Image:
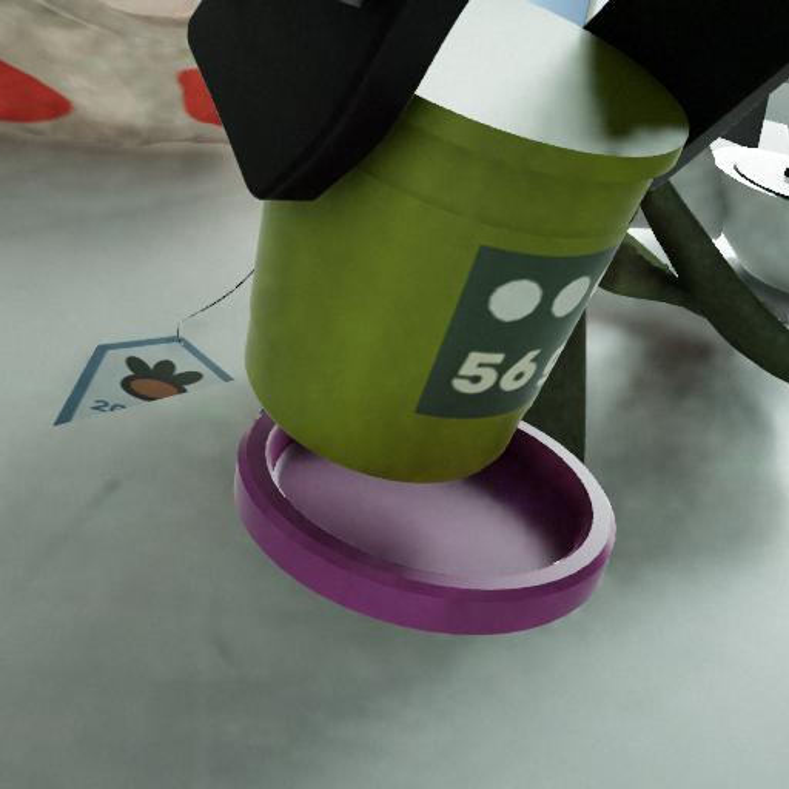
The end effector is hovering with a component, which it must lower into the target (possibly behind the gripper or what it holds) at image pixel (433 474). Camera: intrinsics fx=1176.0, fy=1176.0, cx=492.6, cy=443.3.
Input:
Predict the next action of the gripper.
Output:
Tilt the component's rear end 6 degrees to the left and 7 degrees away from the viewer, pivoting on its leading end. Move the component 9 mm to the right and 9 mm toward the viewer. Then guide it straight in.
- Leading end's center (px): [378, 394]
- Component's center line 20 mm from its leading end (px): [425, 269]
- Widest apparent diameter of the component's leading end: 279 px
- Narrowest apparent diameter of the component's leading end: 154 px
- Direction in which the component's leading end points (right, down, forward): [-0.34, 0.76, 0.56]
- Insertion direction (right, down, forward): [-0.24, 0.85, 0.47]
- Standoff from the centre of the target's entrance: 5 mm
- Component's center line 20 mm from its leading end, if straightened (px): [410, 256]
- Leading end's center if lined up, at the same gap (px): [441, 441]
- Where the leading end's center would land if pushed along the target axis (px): [371, 425]
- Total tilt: 9 degrees
